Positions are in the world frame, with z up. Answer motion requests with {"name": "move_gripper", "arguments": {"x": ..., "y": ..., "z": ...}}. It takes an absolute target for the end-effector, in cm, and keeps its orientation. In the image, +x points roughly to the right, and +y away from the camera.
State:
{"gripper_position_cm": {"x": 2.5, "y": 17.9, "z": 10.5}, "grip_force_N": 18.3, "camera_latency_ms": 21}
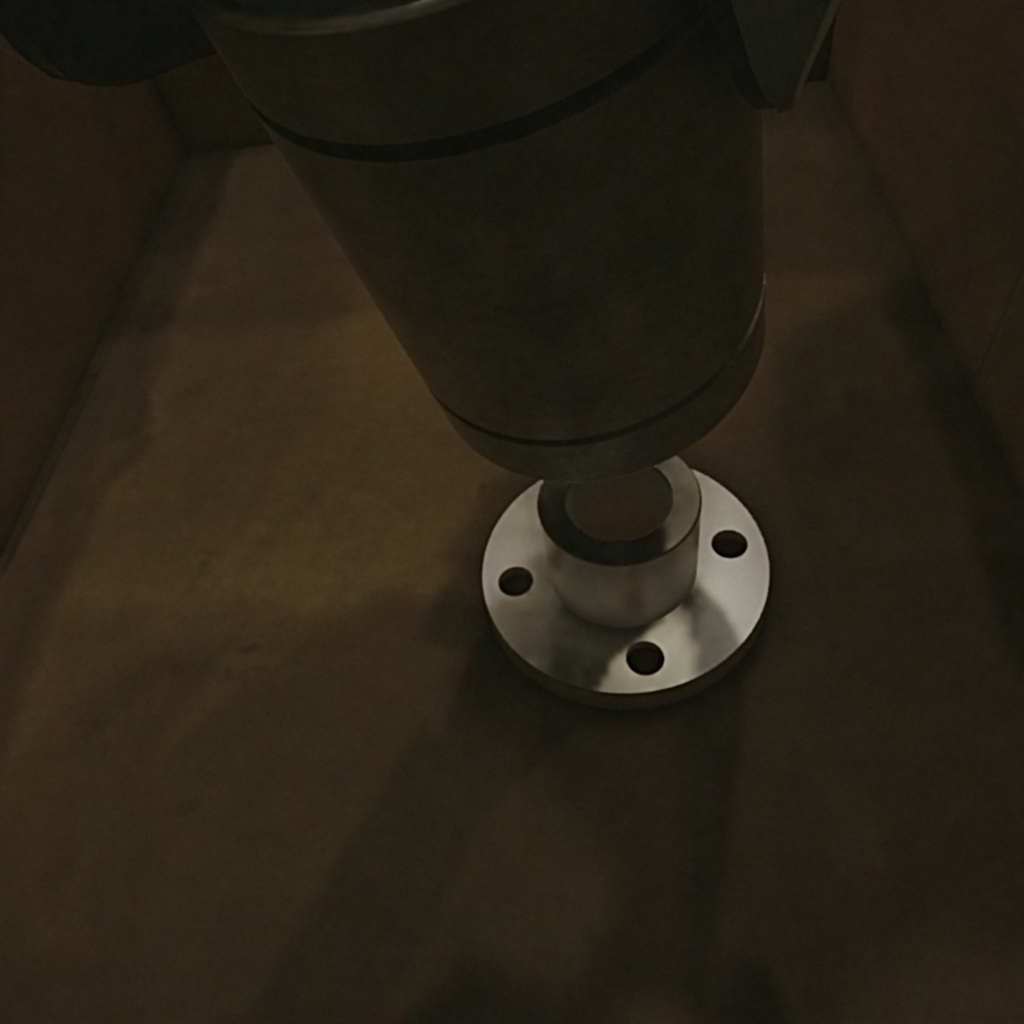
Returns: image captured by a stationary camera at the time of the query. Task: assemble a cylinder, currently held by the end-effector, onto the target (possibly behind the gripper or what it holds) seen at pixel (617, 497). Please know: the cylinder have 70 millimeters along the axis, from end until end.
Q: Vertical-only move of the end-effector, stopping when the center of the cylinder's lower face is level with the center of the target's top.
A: {"name": "move_gripper", "arguments": {"x": 2.5, "y": 17.9, "z": 7.7}}
